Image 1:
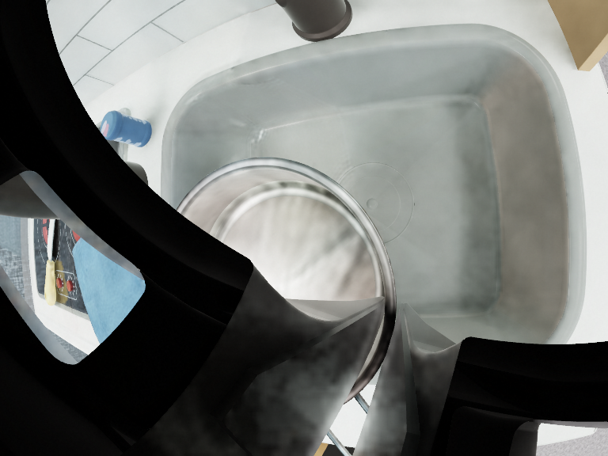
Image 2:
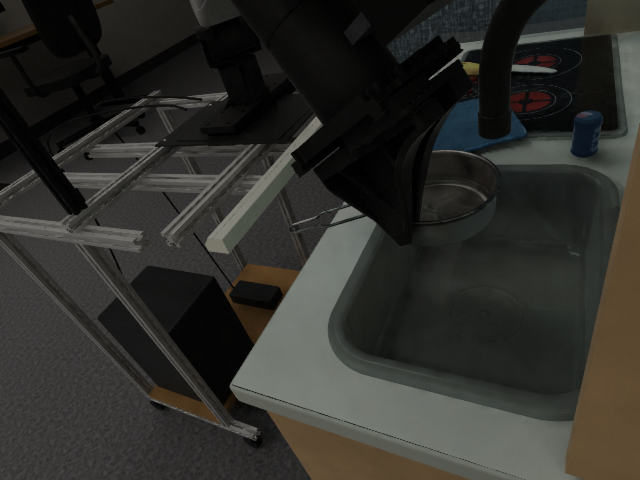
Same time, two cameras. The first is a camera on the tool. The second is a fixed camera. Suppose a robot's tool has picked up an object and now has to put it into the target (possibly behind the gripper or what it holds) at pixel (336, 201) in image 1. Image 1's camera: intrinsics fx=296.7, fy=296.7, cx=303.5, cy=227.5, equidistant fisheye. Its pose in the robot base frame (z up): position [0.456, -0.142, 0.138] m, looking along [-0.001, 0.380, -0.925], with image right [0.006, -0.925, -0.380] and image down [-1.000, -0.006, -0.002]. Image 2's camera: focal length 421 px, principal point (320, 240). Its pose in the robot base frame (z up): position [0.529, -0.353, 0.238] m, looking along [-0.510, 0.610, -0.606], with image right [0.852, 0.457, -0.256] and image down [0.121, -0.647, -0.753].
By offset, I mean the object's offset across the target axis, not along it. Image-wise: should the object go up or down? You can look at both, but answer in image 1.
Up
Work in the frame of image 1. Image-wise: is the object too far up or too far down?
Too far down
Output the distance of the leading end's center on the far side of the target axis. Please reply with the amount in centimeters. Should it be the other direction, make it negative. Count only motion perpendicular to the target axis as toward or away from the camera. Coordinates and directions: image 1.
2.16
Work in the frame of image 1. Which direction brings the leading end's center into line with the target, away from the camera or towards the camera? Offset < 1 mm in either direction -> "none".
towards
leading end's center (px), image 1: (287, 284)
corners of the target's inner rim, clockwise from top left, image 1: (172, 101), (529, 32), (561, 362), (178, 339)
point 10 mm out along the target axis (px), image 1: (330, 199)
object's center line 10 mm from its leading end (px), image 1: (276, 288)
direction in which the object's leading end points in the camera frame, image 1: [0.39, 0.00, 0.92]
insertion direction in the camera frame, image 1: [0.38, 0.00, 0.92]
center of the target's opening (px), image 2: (478, 248)
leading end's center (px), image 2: (435, 213)
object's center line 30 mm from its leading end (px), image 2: (431, 182)
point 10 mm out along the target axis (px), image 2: (478, 238)
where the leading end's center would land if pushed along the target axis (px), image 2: (437, 229)
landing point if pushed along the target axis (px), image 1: (302, 278)
